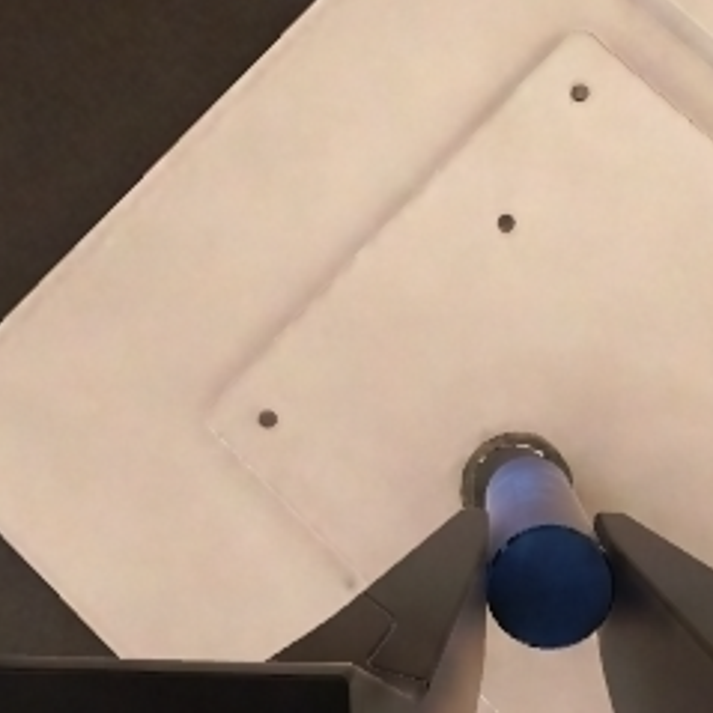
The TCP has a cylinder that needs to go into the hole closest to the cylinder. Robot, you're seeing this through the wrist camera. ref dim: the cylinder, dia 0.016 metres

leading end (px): (528, 498)
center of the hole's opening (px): (514, 488)
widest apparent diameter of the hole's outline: 90 px
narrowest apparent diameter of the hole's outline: 88 px
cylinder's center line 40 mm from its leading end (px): (545, 566)
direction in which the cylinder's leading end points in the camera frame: [0.00, -0.13, 0.99]
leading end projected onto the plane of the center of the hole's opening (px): (528, 497)

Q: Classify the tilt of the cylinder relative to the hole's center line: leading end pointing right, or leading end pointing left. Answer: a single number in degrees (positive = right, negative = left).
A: -2.5

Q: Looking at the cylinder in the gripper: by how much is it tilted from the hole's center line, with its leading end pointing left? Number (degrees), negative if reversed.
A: 2.5

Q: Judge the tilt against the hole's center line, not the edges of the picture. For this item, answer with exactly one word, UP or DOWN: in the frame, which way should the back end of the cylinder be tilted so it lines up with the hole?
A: UP

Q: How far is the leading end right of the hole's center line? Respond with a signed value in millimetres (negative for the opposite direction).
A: 2.6

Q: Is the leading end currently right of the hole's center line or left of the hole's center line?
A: right

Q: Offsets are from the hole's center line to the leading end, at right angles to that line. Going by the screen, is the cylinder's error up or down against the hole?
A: The error is down on the screen.

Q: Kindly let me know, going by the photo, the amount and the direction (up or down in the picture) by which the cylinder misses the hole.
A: Down, 1.7 mm
